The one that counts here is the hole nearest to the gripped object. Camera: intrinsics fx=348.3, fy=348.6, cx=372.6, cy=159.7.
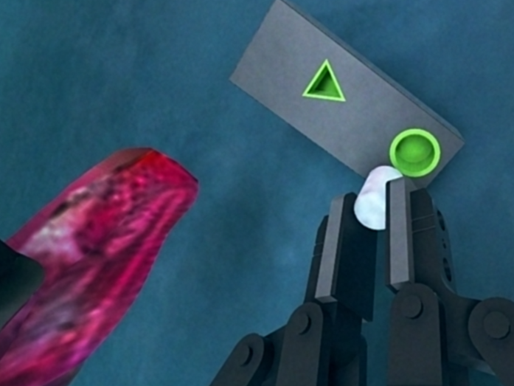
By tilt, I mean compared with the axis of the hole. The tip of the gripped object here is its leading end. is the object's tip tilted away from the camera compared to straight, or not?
no
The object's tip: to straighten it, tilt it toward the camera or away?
Away, by 8.7°.
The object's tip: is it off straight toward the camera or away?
Toward, by 8.7°.
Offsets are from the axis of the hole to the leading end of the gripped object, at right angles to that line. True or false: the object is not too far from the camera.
False
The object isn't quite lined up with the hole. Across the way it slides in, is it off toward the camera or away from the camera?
away
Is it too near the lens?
No
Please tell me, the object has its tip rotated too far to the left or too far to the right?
Too far to the right.
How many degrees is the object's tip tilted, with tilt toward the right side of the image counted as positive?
8.8°
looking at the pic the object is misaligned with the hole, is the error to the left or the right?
to the left
